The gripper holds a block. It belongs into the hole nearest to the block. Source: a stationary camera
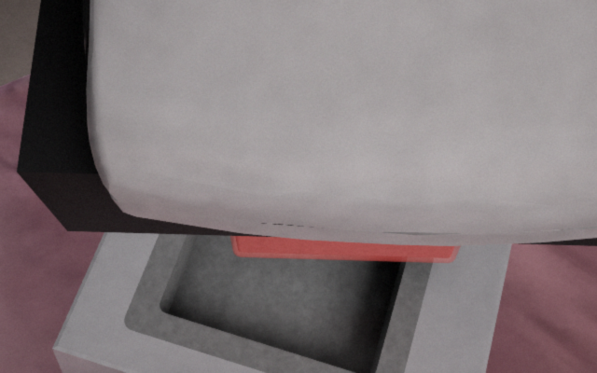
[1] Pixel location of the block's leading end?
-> [346, 162]

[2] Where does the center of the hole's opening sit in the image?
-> [298, 245]

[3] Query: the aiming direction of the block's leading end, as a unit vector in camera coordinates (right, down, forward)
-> [0.01, 0.44, 0.90]

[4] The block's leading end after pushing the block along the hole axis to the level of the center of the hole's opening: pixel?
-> [338, 188]

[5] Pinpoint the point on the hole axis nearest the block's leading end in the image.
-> [303, 221]

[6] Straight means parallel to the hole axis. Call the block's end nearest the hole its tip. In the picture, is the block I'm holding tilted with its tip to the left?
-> No

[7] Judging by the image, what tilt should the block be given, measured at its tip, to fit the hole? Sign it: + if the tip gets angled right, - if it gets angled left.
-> -5°

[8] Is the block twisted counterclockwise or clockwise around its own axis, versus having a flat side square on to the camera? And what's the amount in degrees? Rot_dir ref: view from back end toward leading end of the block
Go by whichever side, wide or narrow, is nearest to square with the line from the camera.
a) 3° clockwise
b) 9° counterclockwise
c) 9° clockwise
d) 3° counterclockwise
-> d

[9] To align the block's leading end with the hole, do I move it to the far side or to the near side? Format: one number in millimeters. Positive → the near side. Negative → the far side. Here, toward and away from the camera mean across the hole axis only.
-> 25

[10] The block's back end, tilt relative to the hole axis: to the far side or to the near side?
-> near side

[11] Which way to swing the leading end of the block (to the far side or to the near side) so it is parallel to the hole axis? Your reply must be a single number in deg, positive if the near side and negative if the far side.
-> 4

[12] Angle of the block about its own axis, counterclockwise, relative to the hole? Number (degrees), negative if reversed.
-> 14

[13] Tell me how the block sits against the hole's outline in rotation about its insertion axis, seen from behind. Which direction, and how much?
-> Counterclockwise, 14 degrees

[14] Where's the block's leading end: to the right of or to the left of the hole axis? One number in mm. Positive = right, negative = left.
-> 9

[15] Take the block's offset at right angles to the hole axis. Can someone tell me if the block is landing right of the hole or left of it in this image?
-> It's landing right of it.
